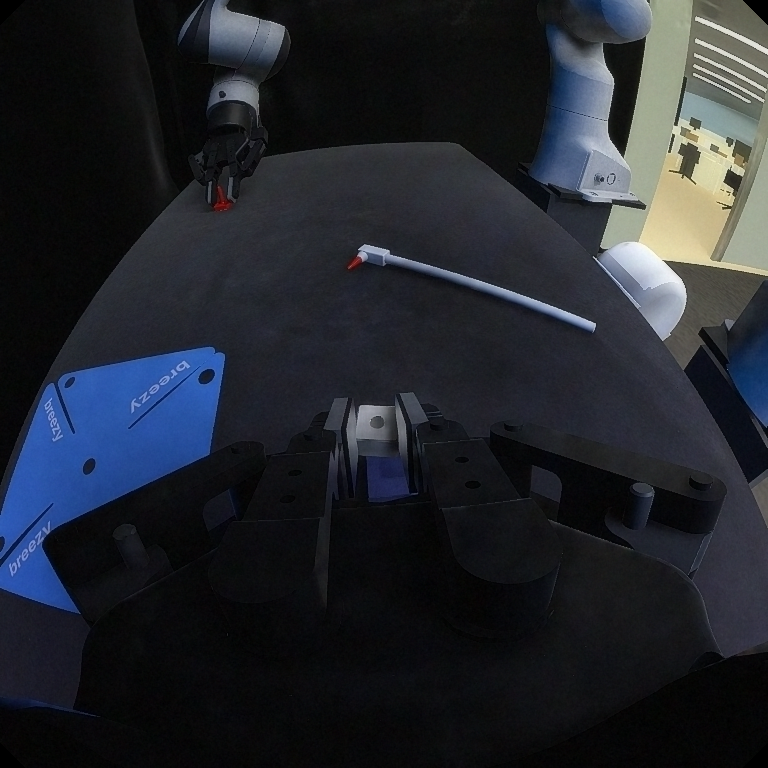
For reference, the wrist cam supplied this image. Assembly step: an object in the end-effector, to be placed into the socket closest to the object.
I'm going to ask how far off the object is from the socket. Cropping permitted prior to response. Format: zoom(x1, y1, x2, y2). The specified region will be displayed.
zoom(310, 390, 440, 520)
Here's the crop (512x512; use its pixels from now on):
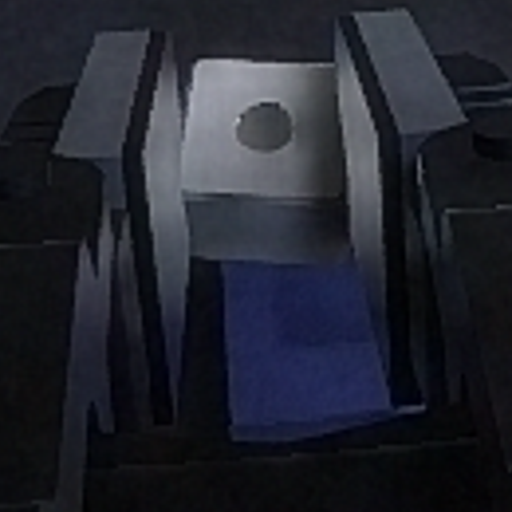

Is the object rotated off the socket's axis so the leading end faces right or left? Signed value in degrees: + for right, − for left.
0.9

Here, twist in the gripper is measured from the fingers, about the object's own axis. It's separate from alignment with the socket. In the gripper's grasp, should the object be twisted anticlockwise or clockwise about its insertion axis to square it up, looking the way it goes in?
Anticlockwise

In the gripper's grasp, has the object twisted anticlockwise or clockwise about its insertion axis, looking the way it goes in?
Clockwise

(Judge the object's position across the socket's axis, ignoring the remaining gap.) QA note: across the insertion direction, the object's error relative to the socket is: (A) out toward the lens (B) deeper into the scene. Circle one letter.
A

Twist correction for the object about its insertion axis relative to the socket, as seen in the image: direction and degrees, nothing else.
counterclockwise 9.4°

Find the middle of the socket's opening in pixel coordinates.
(343,277)

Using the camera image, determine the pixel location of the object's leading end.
(272,194)

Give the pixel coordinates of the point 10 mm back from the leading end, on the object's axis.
(266,138)

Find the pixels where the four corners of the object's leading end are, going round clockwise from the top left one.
(202,124), (358,132), (348,269), (181,259)

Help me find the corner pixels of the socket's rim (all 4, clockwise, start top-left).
(266,221), (407,210), (424,335), (276,348)

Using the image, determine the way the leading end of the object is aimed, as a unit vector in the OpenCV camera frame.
[0.04, 0.66, 0.75]

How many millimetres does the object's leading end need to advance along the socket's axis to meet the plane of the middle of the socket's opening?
27.4 mm

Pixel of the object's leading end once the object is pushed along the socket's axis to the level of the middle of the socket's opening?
(281,313)

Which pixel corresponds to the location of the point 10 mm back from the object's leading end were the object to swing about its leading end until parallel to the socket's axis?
(268,140)
